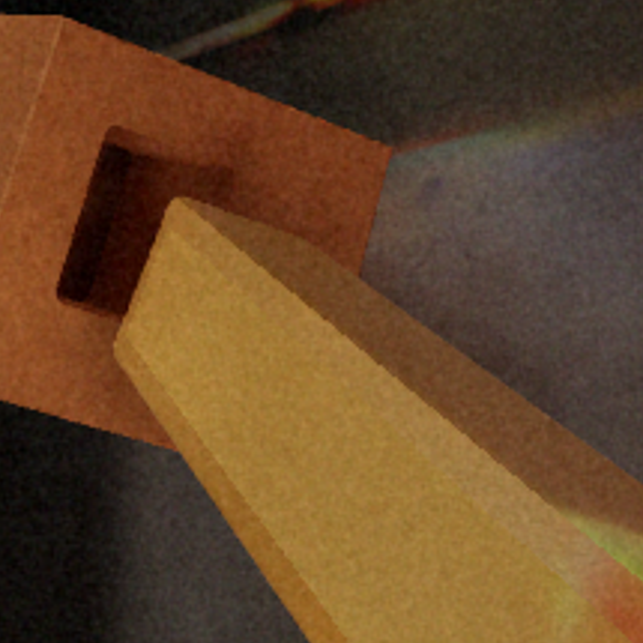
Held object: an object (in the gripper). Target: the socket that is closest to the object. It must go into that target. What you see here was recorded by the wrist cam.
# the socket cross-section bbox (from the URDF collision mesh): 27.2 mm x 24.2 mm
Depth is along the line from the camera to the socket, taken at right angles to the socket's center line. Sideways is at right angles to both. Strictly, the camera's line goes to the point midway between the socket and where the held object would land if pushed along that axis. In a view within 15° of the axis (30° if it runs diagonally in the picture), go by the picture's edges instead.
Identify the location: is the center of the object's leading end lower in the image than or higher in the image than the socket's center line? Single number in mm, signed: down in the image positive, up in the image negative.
+6
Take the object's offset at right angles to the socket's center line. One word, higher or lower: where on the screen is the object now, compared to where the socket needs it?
lower
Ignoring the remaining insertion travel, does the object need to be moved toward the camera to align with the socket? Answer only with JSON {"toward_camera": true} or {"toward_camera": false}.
{"toward_camera": true}
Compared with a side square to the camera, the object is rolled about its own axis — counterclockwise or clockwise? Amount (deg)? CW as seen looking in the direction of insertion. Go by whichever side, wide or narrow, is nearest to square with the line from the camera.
24° counterclockwise
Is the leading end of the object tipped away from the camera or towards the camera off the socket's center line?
away
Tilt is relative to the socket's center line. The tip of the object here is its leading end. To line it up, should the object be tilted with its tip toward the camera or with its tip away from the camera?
Tilt it 8° with its tip toward the camera.
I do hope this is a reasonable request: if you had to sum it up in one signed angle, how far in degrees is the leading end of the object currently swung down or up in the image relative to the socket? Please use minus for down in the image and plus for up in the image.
+12°
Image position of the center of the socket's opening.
[148, 233]
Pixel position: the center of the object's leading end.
[207, 294]
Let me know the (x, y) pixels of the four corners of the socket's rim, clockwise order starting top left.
[108, 121], [237, 170], [187, 344], [52, 300]
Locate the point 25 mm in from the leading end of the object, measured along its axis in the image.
[269, 357]
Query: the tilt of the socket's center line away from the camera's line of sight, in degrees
29
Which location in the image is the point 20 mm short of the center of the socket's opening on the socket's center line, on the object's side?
[213, 251]
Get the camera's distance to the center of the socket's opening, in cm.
25.2 cm
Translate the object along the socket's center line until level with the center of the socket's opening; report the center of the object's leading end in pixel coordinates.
[167, 281]
